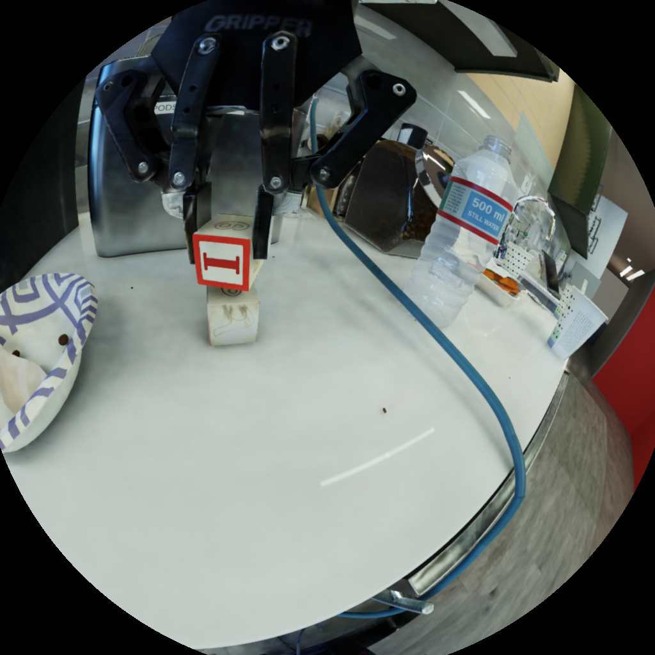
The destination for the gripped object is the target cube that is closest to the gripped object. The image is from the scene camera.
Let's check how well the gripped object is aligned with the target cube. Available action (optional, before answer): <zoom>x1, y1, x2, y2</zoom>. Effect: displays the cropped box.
<zoom>160, 200, 280, 320</zoom>
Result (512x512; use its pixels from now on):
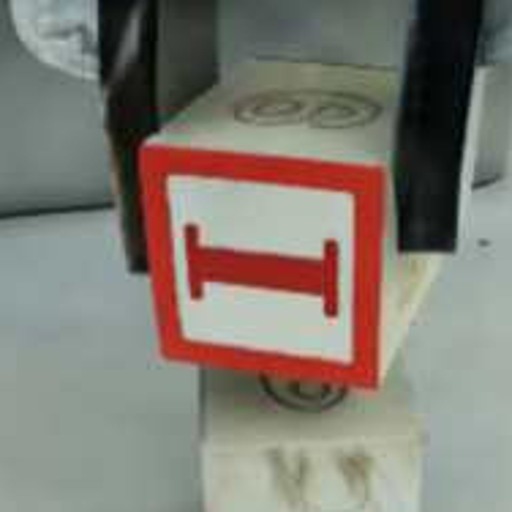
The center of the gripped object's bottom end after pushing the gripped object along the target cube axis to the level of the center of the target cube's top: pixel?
[305, 379]
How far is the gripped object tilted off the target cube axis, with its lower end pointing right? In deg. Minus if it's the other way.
4
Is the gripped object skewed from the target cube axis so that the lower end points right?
yes
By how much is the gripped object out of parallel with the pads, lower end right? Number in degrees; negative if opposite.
0
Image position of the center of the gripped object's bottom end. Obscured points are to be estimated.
[307, 309]
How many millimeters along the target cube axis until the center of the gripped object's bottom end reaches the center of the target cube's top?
11.0 mm
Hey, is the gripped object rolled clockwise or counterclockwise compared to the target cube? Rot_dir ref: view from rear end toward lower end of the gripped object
clockwise
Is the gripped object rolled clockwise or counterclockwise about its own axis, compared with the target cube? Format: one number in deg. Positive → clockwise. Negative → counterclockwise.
25
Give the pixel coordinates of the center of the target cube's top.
[304, 379]
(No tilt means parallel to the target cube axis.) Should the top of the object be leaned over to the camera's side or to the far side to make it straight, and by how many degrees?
To the far side, 5 degrees.
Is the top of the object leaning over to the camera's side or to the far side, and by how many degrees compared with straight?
To the camera's side, 5 degrees.
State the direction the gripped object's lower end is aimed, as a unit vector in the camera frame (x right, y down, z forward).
[-0.20, 0.70, 0.69]
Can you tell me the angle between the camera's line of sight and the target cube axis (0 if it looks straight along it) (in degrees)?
58
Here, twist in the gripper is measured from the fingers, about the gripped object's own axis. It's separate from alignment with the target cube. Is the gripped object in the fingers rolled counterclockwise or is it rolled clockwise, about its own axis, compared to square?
clockwise
